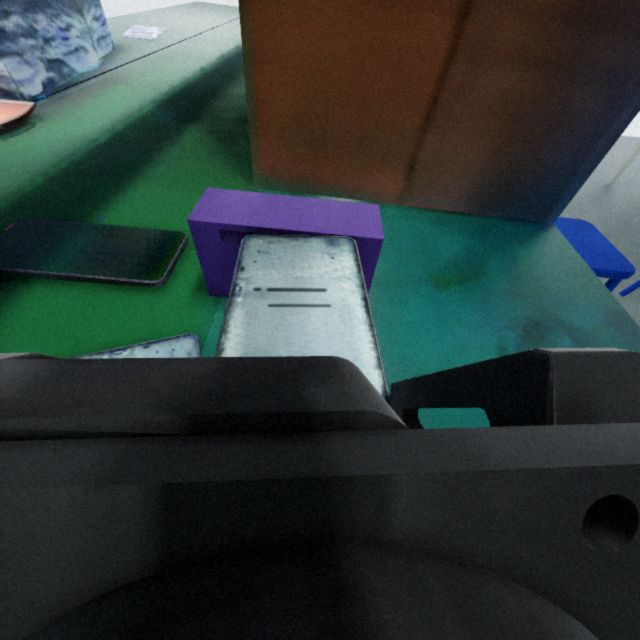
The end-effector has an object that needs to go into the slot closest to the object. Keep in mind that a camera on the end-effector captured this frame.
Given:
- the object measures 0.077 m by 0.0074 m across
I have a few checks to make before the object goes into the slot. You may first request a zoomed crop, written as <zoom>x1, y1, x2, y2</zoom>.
<zoom>160, 150, 490, 480</zoom>
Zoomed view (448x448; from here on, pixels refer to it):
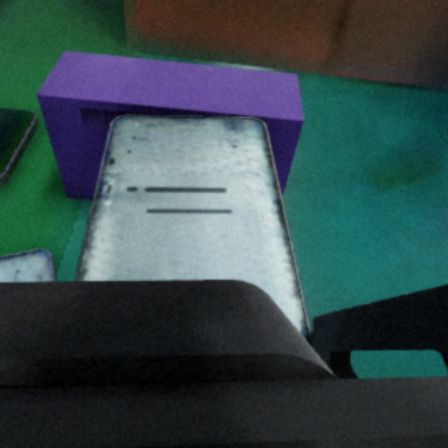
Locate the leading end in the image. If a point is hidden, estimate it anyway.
(189, 121)
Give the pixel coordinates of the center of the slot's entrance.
(156, 123)
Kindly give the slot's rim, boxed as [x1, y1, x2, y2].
[79, 107, 231, 137]
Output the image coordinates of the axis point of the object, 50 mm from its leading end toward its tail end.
(189, 187)
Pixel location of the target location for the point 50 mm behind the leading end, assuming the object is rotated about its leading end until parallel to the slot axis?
(178, 189)
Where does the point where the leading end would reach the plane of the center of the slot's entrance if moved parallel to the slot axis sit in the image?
(191, 113)
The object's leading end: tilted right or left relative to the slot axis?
left
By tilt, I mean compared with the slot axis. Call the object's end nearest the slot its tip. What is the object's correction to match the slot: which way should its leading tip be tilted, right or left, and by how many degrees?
Right, 5 degrees
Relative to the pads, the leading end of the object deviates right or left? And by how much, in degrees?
0°
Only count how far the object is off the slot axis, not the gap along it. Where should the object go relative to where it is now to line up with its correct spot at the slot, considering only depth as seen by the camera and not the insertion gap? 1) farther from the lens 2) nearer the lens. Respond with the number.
1
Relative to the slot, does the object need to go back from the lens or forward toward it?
Back from the lens, 11.1 mm.
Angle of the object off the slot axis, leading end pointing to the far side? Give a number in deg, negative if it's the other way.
2
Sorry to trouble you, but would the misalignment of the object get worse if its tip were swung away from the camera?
Yes
